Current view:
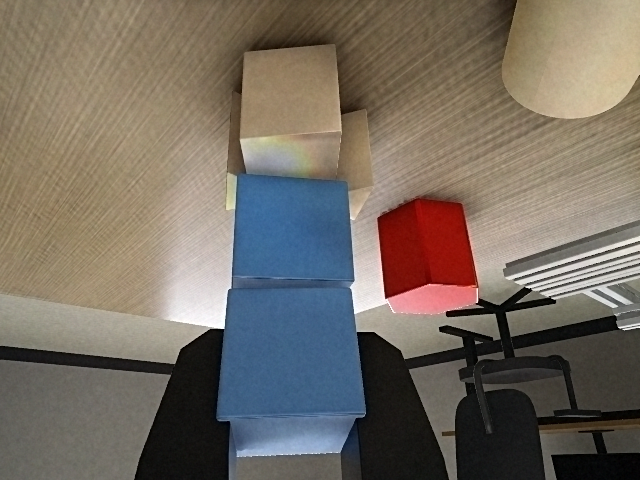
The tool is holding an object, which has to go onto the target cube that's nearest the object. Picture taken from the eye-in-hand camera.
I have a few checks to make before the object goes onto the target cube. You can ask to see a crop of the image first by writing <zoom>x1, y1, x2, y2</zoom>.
<zoom>150, 190, 440, 480</zoom>
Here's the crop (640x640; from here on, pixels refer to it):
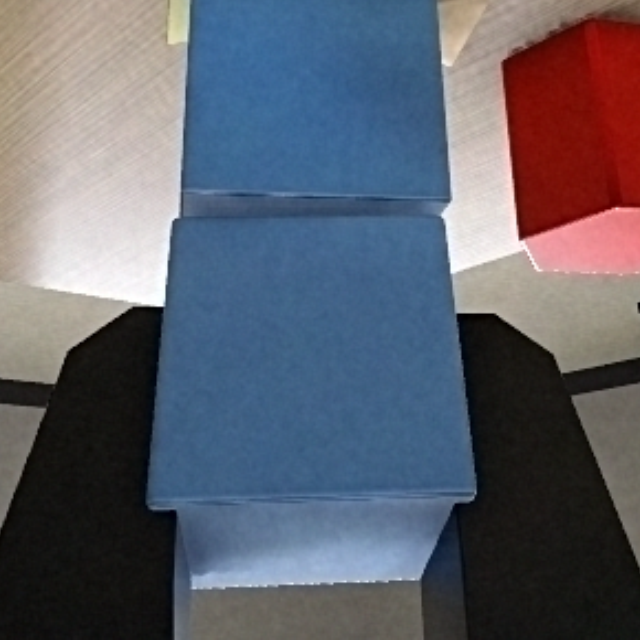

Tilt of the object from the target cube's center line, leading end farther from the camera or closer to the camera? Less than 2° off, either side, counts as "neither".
Farther

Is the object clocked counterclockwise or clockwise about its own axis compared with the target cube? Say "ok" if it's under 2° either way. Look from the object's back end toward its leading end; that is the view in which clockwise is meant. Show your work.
Across its leading end, its midline runs from [181, 282] to [430, 278]
Matched to the target cube, that would run from [181, 275] to [428, 285]
So it's rolled about 6° counterclockwise
Answer: Counterclockwise

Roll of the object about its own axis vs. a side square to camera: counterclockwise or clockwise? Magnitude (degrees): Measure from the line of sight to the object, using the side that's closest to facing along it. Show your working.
Across its leading end, its midline runs from [181, 282] to [430, 278]
Square to the camera, that would run from [181, 283] to [431, 277]
So it's rolled about 1° clockwise
Answer: 1° clockwise
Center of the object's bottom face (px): [307, 280]
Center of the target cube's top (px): [304, 239]
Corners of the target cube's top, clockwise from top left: [178, 190], [455, 201], [400, 277], [176, 271]
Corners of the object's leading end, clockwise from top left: [170, 214], [445, 212], [418, 334], [190, 338]
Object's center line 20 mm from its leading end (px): [309, 442]
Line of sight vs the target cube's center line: 72°
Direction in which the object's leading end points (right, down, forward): [-0.05, -0.77, 0.64]
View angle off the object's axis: 60°
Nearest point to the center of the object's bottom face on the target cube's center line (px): [303, 280]
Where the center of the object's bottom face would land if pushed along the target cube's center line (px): [307, 240]
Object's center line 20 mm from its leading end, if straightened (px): [307, 453]
